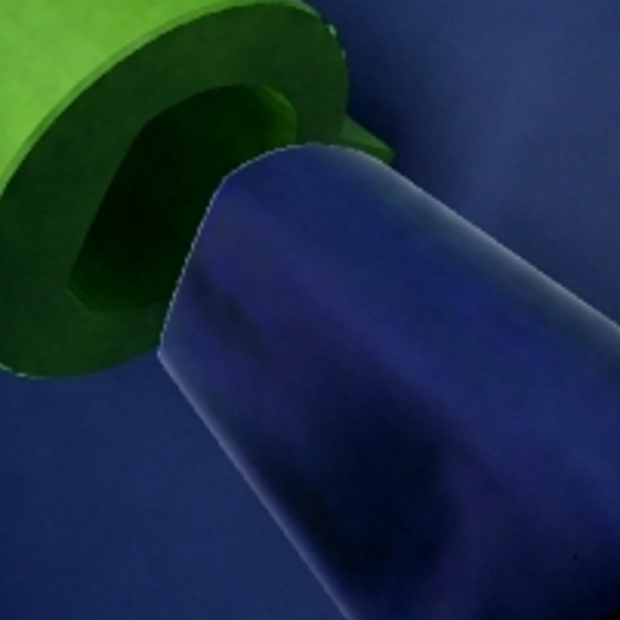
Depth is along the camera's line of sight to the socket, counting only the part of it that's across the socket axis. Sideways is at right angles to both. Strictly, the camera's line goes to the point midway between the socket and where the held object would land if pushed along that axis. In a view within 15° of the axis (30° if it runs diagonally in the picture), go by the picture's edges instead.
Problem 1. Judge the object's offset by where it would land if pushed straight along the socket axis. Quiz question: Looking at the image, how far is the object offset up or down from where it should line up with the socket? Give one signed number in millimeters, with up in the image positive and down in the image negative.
+2 mm
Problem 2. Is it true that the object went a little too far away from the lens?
Yes
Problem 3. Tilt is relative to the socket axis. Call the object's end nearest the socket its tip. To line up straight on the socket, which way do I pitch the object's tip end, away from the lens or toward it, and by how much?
Toward the lens, 19°
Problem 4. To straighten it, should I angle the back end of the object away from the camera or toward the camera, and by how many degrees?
Away from the camera, 19 degrees
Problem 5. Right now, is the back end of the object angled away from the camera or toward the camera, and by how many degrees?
Toward the camera, 19 degrees
